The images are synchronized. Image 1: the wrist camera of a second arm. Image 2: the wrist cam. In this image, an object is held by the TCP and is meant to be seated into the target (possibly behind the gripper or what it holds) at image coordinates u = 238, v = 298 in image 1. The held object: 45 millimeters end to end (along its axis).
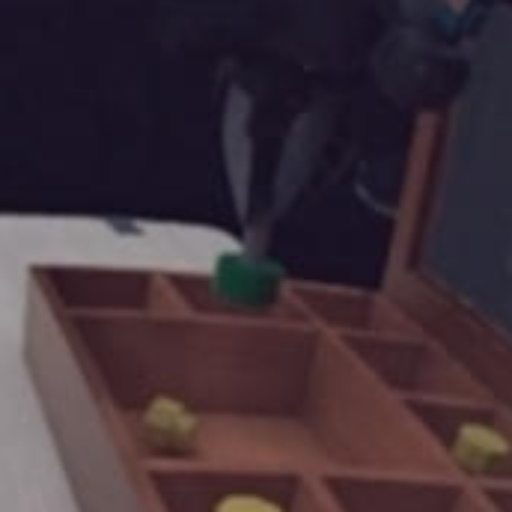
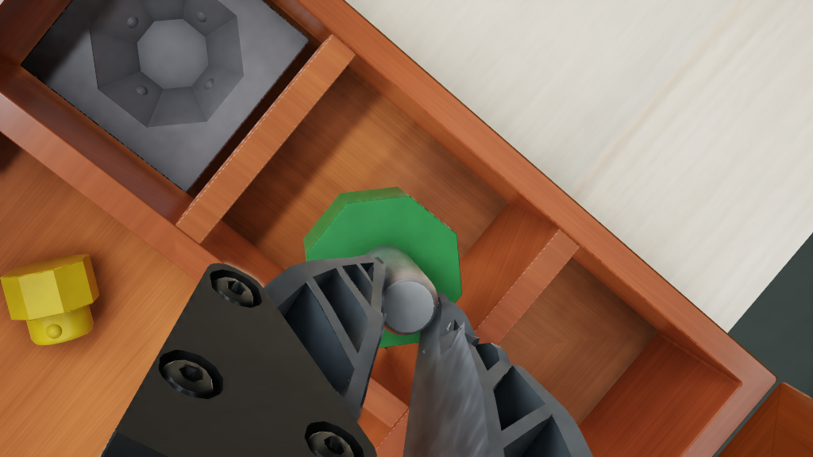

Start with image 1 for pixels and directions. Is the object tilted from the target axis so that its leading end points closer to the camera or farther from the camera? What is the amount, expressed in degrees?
1° closer

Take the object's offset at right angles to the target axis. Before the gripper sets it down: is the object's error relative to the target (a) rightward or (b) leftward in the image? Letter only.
a

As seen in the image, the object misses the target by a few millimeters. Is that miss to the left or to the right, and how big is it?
To the right, 2.7 mm

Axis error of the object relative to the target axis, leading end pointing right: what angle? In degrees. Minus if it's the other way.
-1

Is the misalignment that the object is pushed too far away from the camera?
No

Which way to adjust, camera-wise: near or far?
Far.
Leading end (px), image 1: (244, 295)
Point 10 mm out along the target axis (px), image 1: (241, 279)
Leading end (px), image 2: (375, 258)
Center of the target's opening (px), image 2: (384, 236)
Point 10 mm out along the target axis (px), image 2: (389, 243)
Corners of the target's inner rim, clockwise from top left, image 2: (357, 52), (560, 228), (410, 408), (198, 244)
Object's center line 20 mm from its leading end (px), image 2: (388, 276)
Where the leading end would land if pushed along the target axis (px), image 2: (374, 255)
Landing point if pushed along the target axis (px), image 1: (243, 301)

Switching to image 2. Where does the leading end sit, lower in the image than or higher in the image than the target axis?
Lower
